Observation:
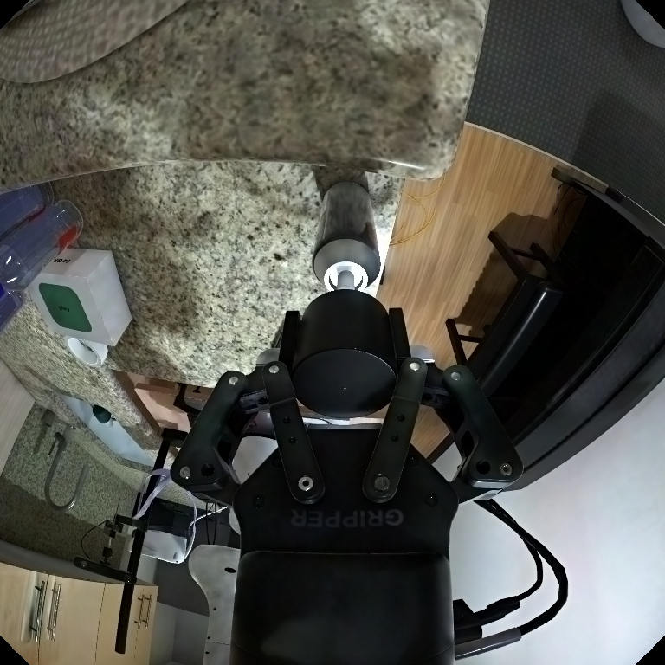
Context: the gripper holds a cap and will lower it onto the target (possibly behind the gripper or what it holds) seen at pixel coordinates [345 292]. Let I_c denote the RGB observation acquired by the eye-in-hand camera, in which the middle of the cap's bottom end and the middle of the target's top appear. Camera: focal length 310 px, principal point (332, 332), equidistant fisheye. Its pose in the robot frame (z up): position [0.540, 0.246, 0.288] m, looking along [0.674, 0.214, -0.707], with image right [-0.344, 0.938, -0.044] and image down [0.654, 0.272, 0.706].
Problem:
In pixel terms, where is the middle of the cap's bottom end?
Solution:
(345, 326)

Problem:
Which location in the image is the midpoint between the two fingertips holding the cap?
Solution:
(345, 319)

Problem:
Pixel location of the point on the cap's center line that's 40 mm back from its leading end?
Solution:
(344, 378)

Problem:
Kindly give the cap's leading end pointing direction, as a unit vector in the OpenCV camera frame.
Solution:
[0.05, -0.63, 0.77]

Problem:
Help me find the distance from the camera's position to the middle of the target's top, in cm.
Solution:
20.4 cm

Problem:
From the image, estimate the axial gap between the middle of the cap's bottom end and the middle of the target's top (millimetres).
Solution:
32.2 mm

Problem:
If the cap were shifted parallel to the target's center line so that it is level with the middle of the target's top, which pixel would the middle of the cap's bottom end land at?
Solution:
(346, 292)

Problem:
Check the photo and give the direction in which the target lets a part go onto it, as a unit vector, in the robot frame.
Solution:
[0.00, 0.00, -1.00]

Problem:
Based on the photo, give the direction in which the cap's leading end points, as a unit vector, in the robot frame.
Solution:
[0.09, 0.04, -1.00]

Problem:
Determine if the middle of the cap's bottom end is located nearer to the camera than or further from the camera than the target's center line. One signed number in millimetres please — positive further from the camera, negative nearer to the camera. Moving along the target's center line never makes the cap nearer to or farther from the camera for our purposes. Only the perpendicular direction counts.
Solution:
0.5

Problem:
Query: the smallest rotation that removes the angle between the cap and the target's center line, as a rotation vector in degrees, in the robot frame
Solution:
[-2, 5, 0]

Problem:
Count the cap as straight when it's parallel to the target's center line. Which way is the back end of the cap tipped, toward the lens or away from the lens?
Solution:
Toward the lens
